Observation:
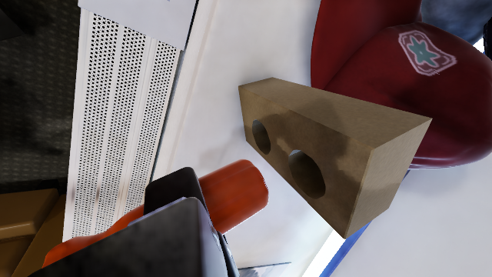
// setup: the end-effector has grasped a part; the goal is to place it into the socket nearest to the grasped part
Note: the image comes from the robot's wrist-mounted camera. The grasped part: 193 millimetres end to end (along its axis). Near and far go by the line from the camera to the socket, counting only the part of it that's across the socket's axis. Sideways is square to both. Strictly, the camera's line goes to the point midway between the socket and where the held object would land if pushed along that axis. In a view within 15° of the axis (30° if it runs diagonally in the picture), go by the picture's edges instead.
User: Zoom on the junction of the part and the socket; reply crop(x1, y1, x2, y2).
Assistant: crop(170, 90, 320, 240)
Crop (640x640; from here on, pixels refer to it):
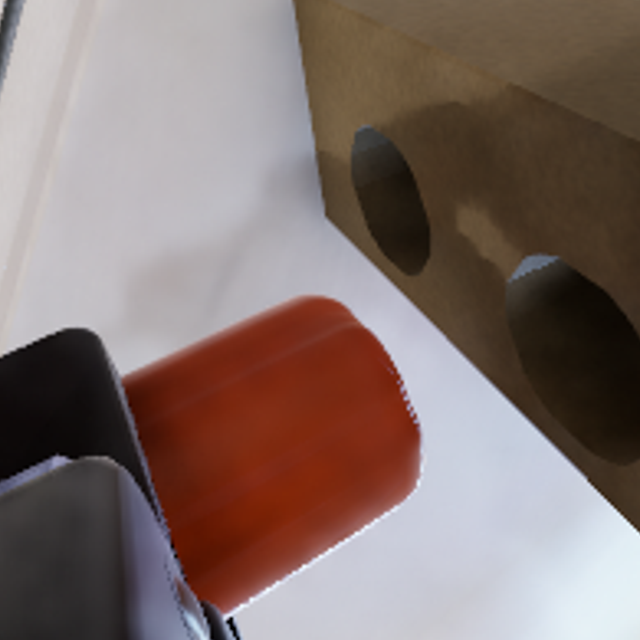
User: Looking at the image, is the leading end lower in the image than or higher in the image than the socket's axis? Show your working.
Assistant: Leading end at (374, 383), socket at (575, 359)
Gap along the axis ≈ 28.1 mm
Pushed straight in, it lands at (547, 303)
Its miss has a component of 62.2 px up in the image
Scale that way ≈ 7.42 px/mm
Offset = 62.2 / 7.42 = 8.4 mm
Final answer: Higher
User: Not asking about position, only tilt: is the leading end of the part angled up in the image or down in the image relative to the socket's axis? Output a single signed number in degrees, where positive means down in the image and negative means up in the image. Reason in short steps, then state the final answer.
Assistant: Leading end at (374, 383)
20 mm back along its center line: (235, 459)
If it were straight, that would be at (231, 449)
The difference has a component of 10.6 px down in the image
At about 8.56 px/mm, that's 10.6 / 8.56 = 1.2 mm
Its back end leans asin(1.2 / 20) = 3° that way, so its leading end points up in the image
Final answer: -3
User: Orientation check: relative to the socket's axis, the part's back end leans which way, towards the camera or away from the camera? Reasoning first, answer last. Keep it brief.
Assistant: If it were straight, the part would be seen about 73° from end-on
It's seen about 72° from end-on
Its back end leans 73 - 72 = 1° towards the camera, so its leading end points away from the camera
Final answer: Towards
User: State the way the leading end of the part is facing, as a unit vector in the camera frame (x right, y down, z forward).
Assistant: [0.86, -0.37, 0.35]
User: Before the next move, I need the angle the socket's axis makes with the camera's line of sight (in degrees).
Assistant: 59°
